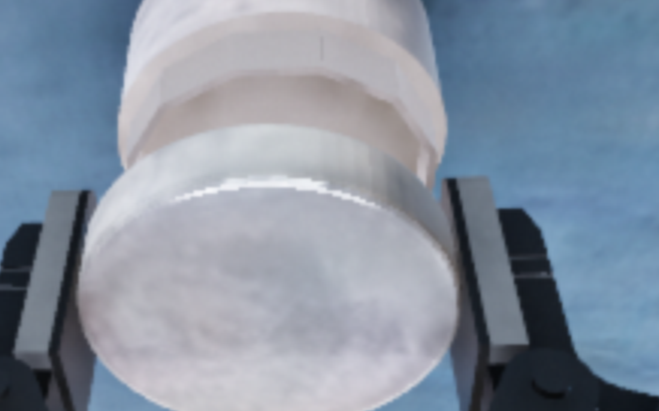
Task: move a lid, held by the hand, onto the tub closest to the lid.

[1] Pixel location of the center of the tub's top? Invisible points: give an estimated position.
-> [280, 186]
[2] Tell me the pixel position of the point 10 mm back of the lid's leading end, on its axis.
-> [266, 308]
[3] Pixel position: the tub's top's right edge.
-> [439, 184]
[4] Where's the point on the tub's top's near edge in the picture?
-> [279, 63]
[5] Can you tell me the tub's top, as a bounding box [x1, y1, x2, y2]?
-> [125, 65, 436, 282]
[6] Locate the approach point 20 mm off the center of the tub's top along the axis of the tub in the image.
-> [281, 278]
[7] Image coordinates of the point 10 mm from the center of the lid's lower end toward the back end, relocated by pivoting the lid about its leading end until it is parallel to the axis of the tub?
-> [266, 310]
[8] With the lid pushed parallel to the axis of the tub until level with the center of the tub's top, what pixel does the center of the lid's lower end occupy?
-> [266, 199]
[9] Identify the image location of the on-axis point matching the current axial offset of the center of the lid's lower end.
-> [280, 248]
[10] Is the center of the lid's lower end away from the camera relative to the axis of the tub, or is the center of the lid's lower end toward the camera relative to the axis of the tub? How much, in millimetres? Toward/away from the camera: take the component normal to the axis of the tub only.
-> 3.1 mm away
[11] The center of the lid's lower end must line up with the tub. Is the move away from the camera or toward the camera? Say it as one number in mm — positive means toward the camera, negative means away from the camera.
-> 3.1
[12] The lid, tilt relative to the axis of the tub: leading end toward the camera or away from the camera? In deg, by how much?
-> 3° away
